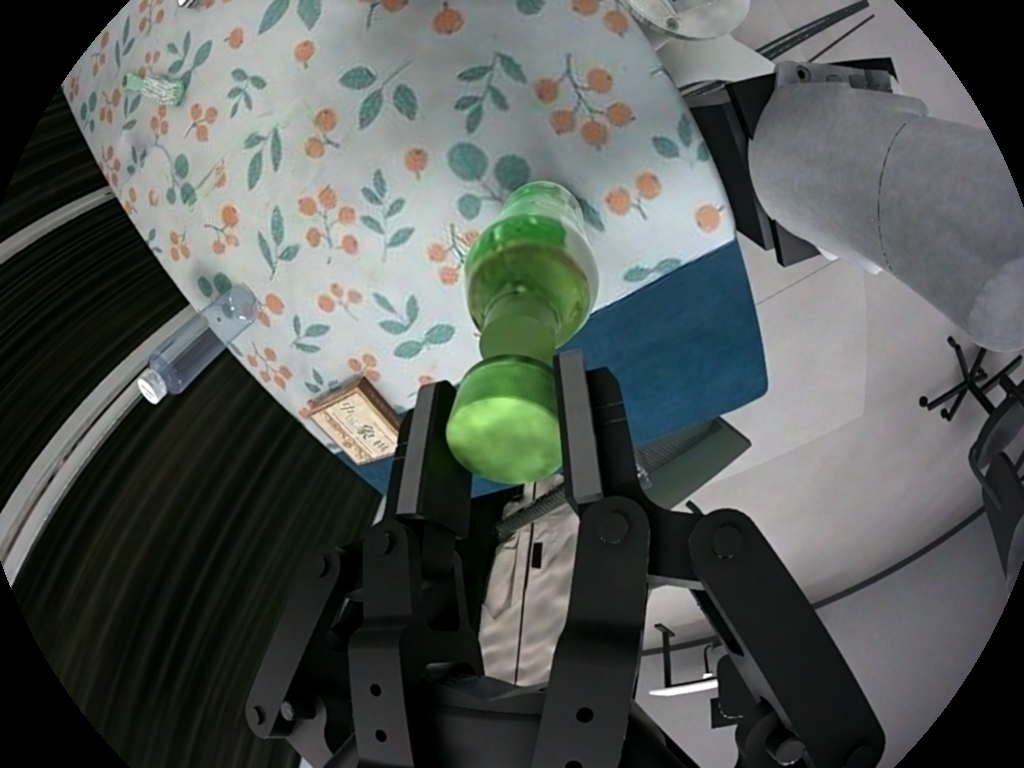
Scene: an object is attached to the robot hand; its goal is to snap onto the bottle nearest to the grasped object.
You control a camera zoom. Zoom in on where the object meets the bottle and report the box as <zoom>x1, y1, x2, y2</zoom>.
<zoom>410, 280, 620, 490</zoom>
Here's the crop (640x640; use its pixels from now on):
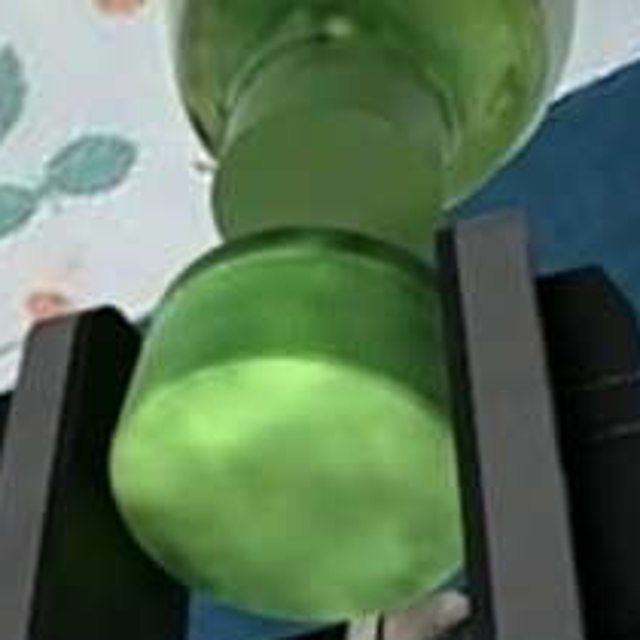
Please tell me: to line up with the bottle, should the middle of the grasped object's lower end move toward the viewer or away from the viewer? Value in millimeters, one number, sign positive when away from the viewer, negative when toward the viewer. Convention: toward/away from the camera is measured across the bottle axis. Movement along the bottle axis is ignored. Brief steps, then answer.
Leading end at (317, 370), bottle at (326, 210)
Gap along the axis ≈ 26.5 mm
Pushed straight on, it lands at (344, 208)
Its miss has a component of 5.4 px toward the viewer
Scale that way ≈ 7.85 px/mm
Offset = 5.4 / 7.85 = 0.7 mm
Final answer: 0.7
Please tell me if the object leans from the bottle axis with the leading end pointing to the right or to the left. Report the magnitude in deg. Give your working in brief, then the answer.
Leading end at (317, 370)
10 mm back along its center line: (304, 448)
If it were straight, that would be at (304, 450)
The difference has a component of 0.2 px to the right
At about 12.31 px/mm, that's 0.2 / 12.31 = 0.0 mm
Its tail end leans asin(0.0 / 10) = 0° that way
Final answer: 0°
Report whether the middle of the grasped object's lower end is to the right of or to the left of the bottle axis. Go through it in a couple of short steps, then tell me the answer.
Leading end at (317, 370), bottle at (326, 210)
Gap along the axis ≈ 26.5 mm
Pushed straight on, it lands at (344, 208)
Its miss has a component of 17.6 px to the right
Scale that way ≈ 9.39 px/mm
Offset = 17.6 / 9.39 = 1.9 mm
Final answer: right
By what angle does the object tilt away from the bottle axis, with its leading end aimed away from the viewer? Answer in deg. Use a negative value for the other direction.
1
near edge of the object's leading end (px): (343, 227)
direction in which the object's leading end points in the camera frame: [0.11, -0.60, 0.80]
